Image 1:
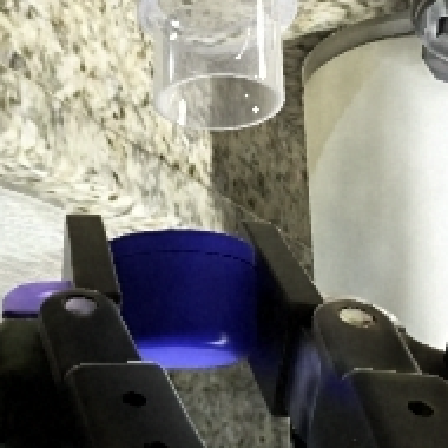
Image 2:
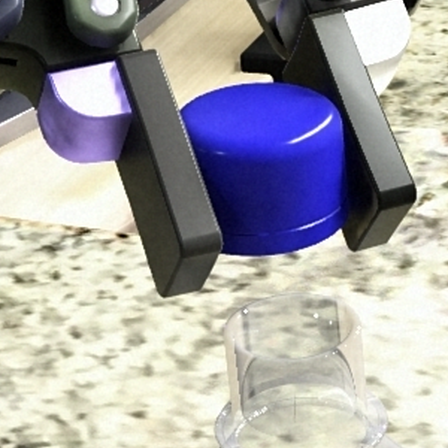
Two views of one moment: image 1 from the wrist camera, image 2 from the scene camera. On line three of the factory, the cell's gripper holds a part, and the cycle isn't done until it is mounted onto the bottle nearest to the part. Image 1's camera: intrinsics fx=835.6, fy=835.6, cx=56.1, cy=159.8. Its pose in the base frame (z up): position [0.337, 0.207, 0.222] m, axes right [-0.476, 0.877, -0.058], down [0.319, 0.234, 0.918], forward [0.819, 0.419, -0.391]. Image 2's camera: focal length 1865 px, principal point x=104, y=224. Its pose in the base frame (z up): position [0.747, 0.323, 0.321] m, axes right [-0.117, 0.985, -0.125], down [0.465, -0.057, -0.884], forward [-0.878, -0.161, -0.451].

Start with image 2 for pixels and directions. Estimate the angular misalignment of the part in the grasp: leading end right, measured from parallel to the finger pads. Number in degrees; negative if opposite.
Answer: 0
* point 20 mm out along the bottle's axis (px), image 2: x=282, y=230
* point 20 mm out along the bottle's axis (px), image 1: x=219, y=198
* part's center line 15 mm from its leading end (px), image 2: x=255, y=136

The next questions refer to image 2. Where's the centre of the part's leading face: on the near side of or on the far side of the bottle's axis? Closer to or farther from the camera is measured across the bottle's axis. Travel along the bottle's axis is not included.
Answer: near side

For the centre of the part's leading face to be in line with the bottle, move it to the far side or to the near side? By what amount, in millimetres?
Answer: far side, 10 mm
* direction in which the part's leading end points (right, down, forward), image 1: [0.03, -0.92, 0.38]
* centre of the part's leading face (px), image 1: x=174, y=252
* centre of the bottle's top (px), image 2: x=291, y=327
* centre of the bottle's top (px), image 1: x=217, y=102
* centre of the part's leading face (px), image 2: x=260, y=216
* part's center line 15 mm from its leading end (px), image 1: x=176, y=331
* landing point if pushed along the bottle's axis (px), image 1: x=174, y=118
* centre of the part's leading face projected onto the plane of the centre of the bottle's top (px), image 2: x=274, y=358
